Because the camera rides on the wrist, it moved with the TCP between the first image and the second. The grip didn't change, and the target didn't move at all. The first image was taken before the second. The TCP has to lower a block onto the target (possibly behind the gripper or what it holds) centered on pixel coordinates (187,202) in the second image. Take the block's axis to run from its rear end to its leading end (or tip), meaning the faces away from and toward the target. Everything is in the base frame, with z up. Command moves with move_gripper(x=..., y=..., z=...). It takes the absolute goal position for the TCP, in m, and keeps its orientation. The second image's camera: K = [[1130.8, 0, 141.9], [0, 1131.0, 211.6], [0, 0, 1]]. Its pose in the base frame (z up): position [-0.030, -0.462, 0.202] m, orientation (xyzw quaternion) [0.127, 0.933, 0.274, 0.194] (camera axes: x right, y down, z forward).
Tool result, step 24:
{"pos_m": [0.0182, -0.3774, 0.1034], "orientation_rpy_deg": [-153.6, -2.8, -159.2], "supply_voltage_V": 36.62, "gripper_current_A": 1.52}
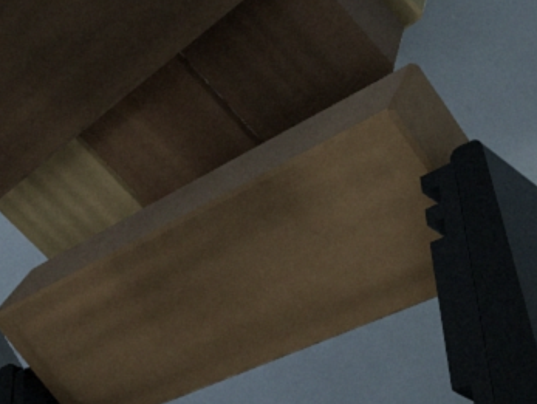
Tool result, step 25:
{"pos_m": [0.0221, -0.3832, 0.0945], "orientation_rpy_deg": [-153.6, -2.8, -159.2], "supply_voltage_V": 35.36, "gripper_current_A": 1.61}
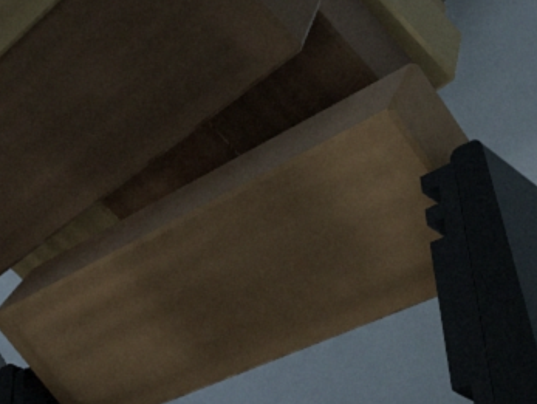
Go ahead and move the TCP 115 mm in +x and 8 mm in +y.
move_gripper(x=0.1371, y=-0.3752, z=0.0945)

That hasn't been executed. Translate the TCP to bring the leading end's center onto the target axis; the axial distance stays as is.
move_gripper(x=0.0316, y=-0.3863, z=0.0945)
